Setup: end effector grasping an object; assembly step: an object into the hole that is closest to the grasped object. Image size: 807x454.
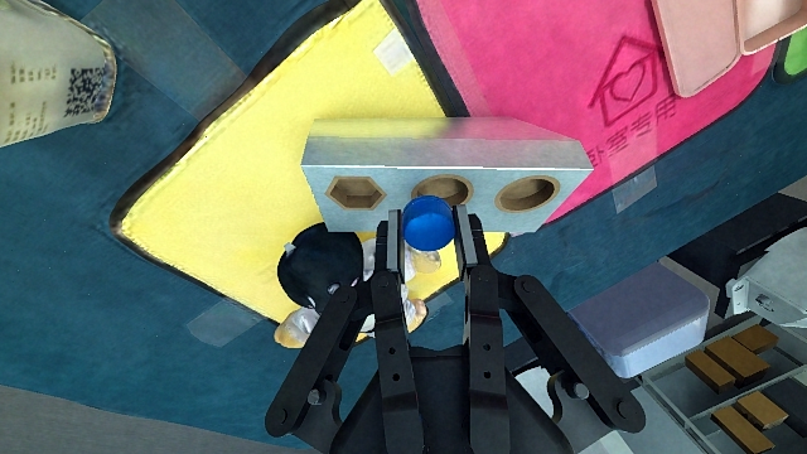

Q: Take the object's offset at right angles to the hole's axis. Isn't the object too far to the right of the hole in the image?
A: No
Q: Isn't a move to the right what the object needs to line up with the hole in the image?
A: Yes
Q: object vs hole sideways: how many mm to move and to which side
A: 10.7 mm, right
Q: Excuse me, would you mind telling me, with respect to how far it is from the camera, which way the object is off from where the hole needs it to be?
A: Too near the camera
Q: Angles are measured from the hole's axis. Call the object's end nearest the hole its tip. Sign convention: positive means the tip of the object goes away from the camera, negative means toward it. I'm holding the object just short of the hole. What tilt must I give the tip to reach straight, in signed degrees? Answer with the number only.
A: -19
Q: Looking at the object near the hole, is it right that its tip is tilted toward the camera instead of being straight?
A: No
